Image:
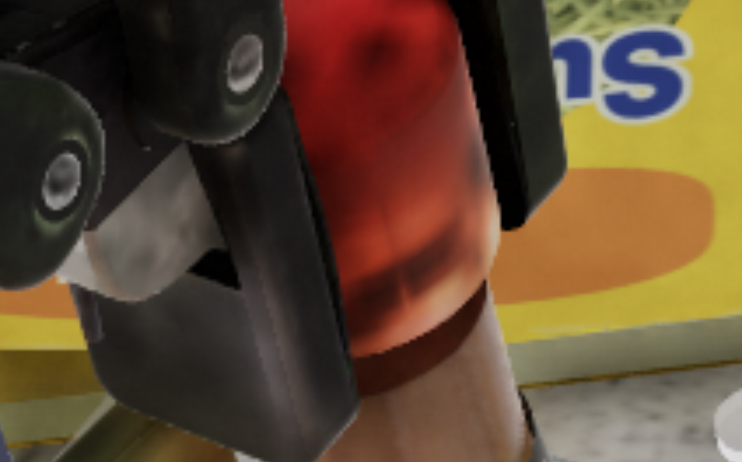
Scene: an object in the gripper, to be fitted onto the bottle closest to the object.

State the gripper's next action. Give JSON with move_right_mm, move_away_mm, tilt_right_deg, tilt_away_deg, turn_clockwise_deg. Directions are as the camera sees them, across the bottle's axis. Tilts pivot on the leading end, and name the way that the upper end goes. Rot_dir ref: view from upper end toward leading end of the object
{"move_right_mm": 0.0, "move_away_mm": -0.3, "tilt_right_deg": -3, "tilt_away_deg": 2, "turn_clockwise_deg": 0}
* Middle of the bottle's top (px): (354, 305)
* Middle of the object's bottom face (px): (336, 245)
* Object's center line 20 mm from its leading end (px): (296, 56)
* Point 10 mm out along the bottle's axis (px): (327, 214)
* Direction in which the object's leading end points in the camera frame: [0.25, 0.64, 0.73]
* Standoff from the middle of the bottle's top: 6.4 mm
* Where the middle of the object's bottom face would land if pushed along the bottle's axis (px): (353, 303)
